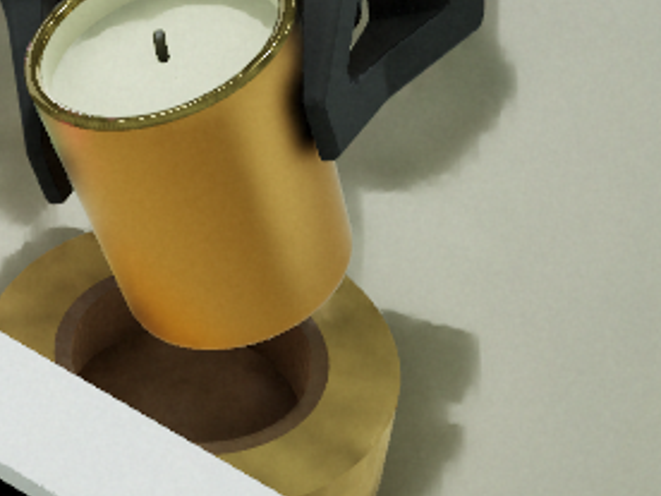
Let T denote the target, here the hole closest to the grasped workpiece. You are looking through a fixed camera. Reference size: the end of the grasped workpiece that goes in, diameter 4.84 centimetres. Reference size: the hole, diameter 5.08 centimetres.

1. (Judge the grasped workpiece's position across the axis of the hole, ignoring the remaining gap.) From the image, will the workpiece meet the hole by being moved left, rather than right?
Yes

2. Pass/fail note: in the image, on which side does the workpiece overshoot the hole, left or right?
Right

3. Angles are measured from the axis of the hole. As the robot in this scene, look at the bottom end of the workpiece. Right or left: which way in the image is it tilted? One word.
right

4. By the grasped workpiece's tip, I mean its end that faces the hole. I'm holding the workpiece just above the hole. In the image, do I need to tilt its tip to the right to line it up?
No

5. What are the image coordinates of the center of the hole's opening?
[191, 354]

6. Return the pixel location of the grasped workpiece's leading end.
[240, 272]

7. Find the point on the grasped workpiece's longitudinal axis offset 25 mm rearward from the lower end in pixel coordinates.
[208, 181]

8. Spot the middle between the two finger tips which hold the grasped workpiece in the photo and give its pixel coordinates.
[180, 158]

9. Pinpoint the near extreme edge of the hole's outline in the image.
[179, 441]

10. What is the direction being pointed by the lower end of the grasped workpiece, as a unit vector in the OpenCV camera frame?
[0.35, 0.65, 0.68]

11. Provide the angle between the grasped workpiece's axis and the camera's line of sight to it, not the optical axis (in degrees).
49

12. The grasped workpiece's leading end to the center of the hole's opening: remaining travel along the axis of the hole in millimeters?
24.5 mm

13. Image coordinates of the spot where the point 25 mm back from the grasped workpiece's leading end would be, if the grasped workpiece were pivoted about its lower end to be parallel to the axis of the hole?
[254, 178]

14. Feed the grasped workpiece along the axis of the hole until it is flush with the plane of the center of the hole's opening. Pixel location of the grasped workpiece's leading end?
[228, 357]

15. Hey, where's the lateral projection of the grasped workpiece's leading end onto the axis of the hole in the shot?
[201, 269]
